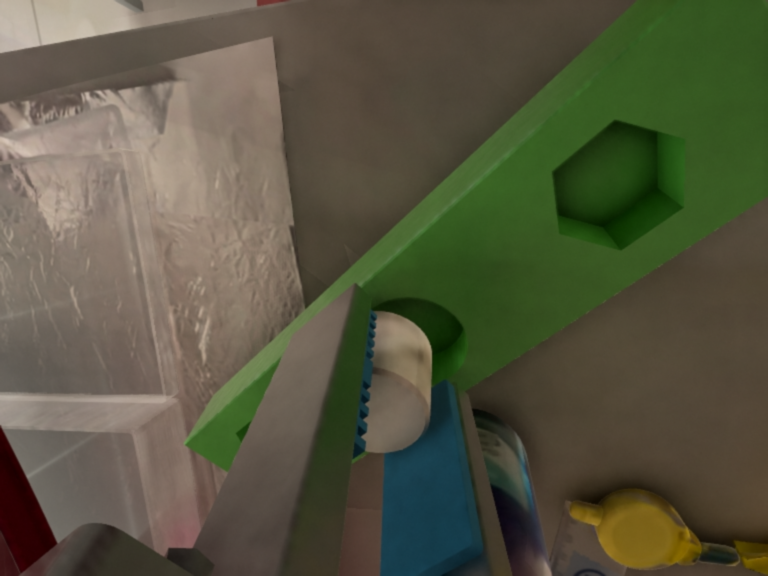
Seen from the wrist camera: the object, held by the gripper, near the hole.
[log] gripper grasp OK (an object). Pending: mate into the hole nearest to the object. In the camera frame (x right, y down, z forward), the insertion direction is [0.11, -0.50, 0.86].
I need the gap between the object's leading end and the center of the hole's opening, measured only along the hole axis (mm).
3.4
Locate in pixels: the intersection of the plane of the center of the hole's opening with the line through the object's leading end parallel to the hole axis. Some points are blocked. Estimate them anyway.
[384, 345]
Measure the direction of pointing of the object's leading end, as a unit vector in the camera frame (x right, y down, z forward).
[0.11, -0.50, 0.86]
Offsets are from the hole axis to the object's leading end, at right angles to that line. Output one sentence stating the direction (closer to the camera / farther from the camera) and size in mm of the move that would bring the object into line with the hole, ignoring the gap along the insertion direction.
Move it 1.5 mm closer to the camera.
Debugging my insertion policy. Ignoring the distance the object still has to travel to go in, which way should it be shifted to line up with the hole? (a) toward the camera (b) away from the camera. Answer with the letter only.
a
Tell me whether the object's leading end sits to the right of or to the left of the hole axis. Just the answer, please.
Left
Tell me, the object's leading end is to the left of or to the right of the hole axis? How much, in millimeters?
7.6 mm left
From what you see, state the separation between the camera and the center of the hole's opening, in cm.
12.6 cm
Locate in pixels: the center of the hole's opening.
[411, 344]
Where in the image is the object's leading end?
[382, 352]
